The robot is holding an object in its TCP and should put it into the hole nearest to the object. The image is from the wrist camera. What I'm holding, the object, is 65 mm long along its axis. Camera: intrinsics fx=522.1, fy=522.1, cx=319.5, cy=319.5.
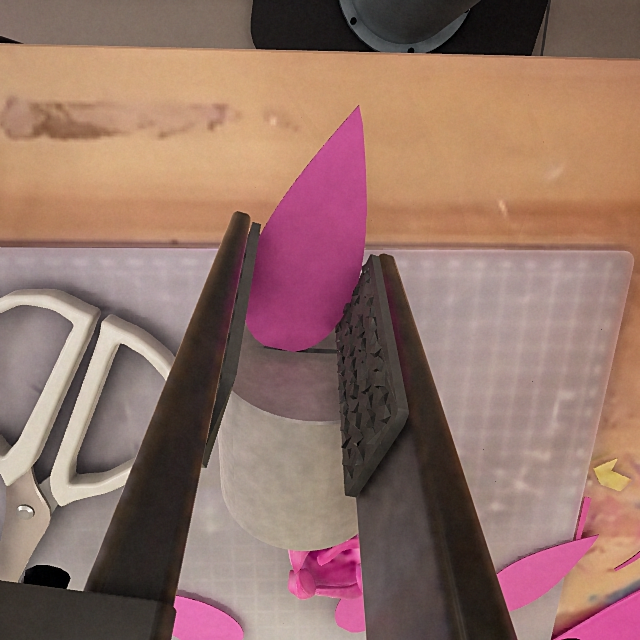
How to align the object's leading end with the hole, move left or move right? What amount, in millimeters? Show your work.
Leading end at (279, 348), hole at (313, 350)
Gap along the axis ≈ 2.6 mm
Pushed straight in, it lands at (278, 355)
Its miss has a component of 34.0 px left
Scale that way ≈ 3.69 px/mm
Offset = 34.0 / 3.69 = 9.2 mm
So: Right, 9.2 mm
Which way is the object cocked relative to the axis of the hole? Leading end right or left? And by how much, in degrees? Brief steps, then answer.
Leading end at (279, 348)
50 mm back along its center line: (336, 176)
If it were straight, that would be at (285, 162)
The difference has a component of 51.3 px right
At about 4.78 px/mm, that's 51.3 / 4.78 = 10.7 mm
Its tail end leans asin(10.7 / 50) = 12° that way, so its leading end points left
So: Left, 12°
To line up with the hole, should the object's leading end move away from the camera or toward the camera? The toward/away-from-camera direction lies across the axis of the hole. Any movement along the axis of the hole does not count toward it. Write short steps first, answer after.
Leading end at (279, 348), hole at (313, 350)
Gap along the axis ≈ 2.6 mm
Pushed straight in, it lands at (278, 355)
Its miss has a component of 7.1 px toward the camera
Scale that way ≈ 2.33 px/mm
Offset = 7.1 / 2.33 = 3.0 mm
So: Away
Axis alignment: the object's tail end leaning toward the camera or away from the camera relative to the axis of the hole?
Toward
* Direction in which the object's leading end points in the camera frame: [-0.28, 0.75, 0.60]
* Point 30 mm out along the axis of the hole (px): (321, 253)
